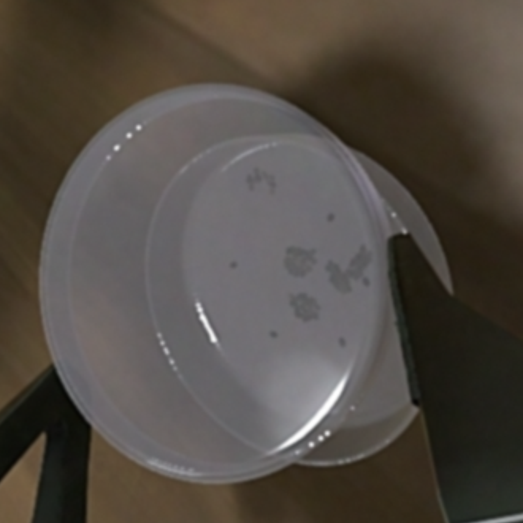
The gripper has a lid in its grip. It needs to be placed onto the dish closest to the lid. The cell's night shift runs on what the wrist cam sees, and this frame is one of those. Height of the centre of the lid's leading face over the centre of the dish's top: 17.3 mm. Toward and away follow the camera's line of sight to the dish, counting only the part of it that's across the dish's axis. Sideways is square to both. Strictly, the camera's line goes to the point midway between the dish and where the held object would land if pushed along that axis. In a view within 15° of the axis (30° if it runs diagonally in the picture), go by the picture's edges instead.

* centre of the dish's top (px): [266, 297]
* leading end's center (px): [209, 267]
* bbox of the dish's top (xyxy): [144, 136, 436, 466]
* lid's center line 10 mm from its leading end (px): [191, 266]
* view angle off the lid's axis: 26 degrees
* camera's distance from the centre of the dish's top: 17.0 cm
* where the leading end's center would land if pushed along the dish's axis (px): [245, 252]
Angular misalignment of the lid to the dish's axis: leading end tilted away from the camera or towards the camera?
away
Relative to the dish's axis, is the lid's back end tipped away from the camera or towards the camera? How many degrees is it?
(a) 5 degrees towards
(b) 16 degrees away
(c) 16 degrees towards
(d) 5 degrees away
c
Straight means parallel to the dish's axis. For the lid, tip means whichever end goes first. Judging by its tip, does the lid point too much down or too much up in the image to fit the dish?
down
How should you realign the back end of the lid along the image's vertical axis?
Tilt it down
